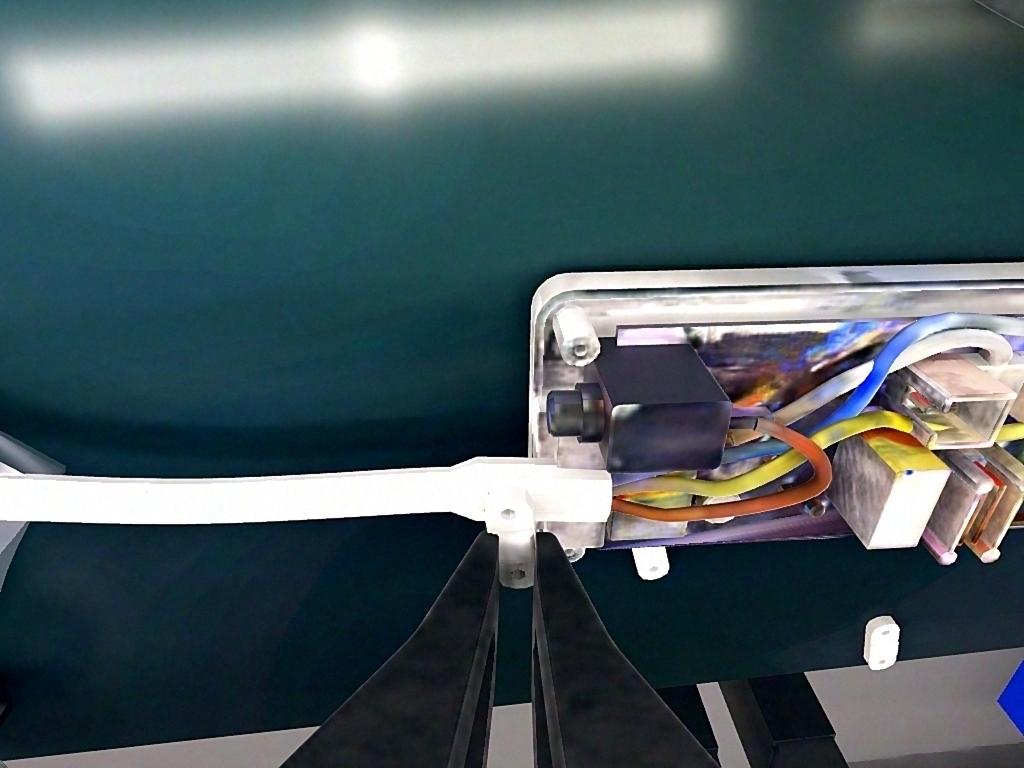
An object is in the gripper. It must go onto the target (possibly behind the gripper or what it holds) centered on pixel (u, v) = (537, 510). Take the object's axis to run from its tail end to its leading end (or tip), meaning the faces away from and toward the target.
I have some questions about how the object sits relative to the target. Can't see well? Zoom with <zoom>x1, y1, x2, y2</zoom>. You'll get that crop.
<zoom>330, 400, 650, 720</zoom>
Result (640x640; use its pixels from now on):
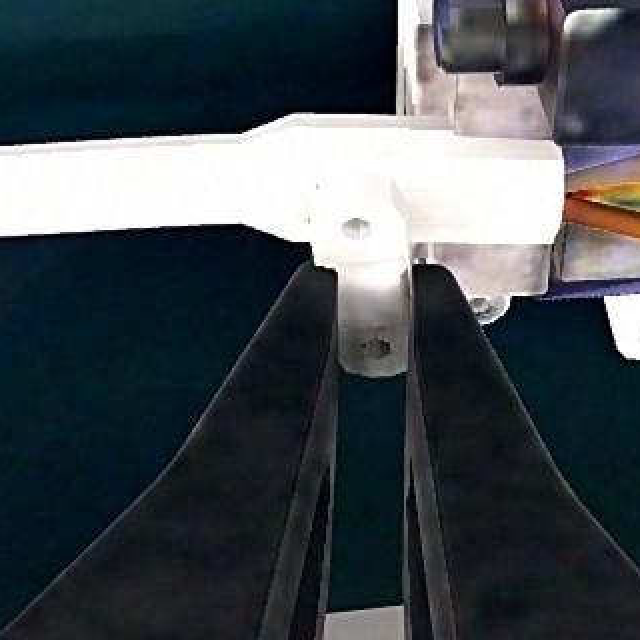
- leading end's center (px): (368, 265)
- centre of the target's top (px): (415, 221)
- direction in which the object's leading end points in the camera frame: [0.04, -0.52, 0.85]
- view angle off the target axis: 43°
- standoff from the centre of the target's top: 7 mm
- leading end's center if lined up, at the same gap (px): (423, 278)
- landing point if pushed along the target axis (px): (362, 207)
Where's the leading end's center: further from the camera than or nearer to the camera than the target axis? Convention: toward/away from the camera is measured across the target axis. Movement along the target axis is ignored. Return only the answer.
nearer
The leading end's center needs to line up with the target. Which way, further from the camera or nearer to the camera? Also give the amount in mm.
2 mm further
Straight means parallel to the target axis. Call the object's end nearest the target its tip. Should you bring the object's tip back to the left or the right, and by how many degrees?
The left, 6°
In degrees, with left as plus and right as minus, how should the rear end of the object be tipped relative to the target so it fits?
-6°
